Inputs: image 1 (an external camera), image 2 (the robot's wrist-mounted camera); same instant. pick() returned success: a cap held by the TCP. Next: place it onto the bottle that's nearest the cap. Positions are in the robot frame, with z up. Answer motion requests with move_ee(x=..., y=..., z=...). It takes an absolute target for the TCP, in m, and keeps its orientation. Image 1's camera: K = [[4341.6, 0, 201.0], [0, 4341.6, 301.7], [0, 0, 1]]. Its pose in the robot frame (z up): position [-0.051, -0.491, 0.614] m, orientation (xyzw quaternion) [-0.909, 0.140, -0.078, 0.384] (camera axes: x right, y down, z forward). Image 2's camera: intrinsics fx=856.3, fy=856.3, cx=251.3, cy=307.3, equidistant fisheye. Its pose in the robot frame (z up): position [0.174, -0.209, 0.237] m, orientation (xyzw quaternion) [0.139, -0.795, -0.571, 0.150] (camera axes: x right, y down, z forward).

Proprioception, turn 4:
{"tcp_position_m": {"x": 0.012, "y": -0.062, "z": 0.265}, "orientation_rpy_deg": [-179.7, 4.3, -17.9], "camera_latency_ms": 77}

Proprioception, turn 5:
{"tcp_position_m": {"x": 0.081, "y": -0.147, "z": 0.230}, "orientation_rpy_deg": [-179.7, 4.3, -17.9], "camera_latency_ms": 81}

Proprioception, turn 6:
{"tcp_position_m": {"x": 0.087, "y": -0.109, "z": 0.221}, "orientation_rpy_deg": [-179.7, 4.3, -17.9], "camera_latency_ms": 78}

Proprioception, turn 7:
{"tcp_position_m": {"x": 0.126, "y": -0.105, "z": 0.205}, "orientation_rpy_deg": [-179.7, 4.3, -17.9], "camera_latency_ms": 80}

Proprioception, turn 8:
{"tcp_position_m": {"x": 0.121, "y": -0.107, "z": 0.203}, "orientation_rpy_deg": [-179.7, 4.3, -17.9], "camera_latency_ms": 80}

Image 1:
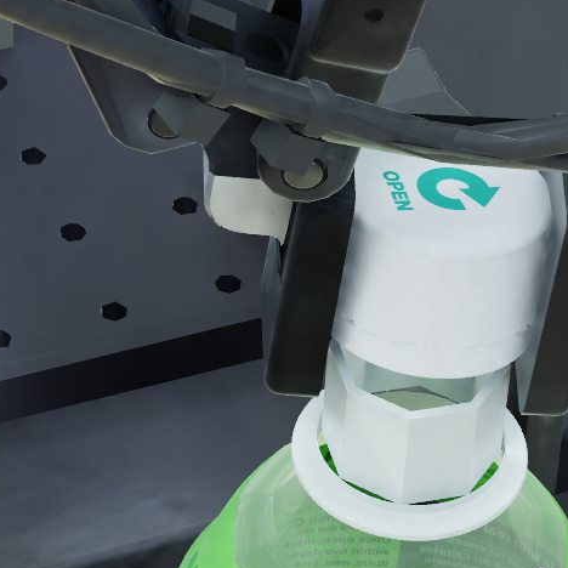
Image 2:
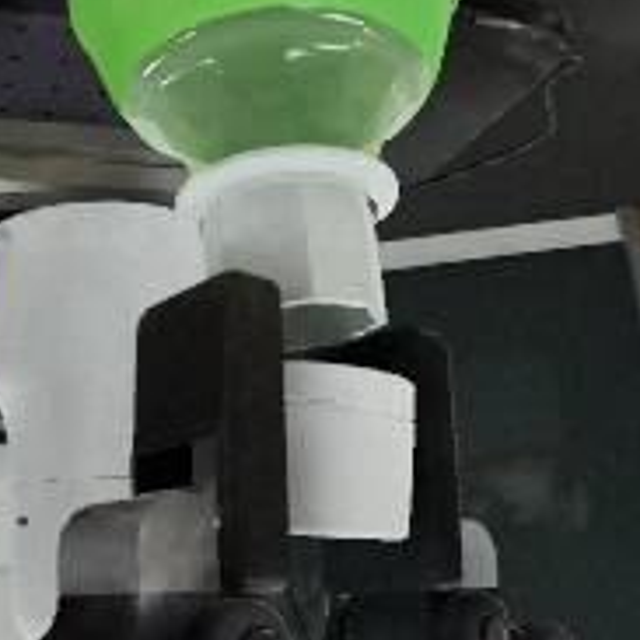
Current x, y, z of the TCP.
{"x": 0.121, "y": -0.107, "z": 0.203}
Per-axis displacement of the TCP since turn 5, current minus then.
{"x": 0.040, "y": 0.040, "z": -0.027}
